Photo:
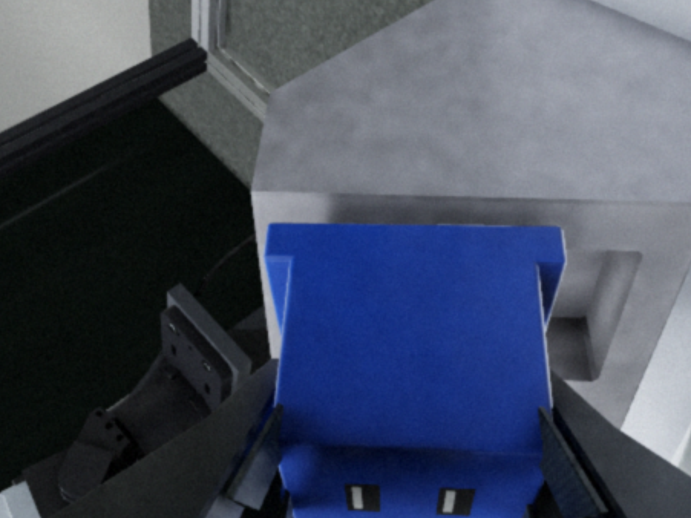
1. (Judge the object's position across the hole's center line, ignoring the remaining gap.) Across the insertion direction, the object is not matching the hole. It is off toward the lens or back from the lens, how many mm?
Toward the lens, 27.2 mm.

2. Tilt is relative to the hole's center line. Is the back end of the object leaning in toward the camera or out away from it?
away

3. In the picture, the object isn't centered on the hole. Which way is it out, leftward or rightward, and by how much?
Leftward, 18.6 mm

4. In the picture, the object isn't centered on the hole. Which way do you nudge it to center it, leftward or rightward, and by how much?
Rightward, 18.6 mm

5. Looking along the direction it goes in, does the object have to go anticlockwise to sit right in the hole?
No
